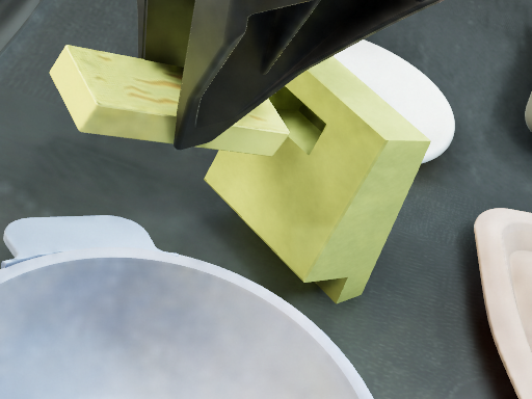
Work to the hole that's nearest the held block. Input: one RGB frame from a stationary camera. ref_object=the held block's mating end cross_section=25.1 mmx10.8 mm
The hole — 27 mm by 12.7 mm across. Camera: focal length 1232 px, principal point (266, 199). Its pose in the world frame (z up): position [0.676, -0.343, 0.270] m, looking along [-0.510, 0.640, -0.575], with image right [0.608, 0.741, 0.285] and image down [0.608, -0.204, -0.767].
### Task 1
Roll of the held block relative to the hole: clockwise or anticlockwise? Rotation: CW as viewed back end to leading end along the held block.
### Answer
Clockwise

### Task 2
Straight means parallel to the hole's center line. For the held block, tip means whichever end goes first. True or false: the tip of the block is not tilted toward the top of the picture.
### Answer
True

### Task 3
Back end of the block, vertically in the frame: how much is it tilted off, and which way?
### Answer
5°, up

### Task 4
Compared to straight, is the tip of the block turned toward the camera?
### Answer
Yes

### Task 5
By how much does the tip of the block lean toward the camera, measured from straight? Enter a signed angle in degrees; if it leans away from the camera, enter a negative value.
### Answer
5°

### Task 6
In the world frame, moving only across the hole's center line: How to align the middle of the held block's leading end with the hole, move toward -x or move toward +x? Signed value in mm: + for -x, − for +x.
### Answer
-1

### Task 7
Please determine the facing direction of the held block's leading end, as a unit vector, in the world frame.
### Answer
[0.13, 0.96, -0.25]

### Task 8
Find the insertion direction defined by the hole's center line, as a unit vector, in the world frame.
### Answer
[0.00, 0.98, -0.22]

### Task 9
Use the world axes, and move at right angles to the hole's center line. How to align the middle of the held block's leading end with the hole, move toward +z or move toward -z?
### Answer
+z

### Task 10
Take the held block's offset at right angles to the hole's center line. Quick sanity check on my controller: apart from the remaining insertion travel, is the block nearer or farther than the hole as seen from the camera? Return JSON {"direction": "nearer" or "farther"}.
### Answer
{"direction": "farther"}

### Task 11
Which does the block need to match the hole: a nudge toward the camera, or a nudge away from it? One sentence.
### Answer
It needs a nudge toward the camera.
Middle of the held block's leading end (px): (265, 118)
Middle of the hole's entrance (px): (292, 116)
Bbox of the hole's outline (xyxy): [259, 77, 326, 155]
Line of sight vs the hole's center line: 40°
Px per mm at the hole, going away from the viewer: 2.3
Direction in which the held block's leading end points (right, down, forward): [0.72, 0.07, 0.69]
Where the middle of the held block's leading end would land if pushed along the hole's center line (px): (288, 119)
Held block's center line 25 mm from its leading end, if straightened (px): (211, 116)
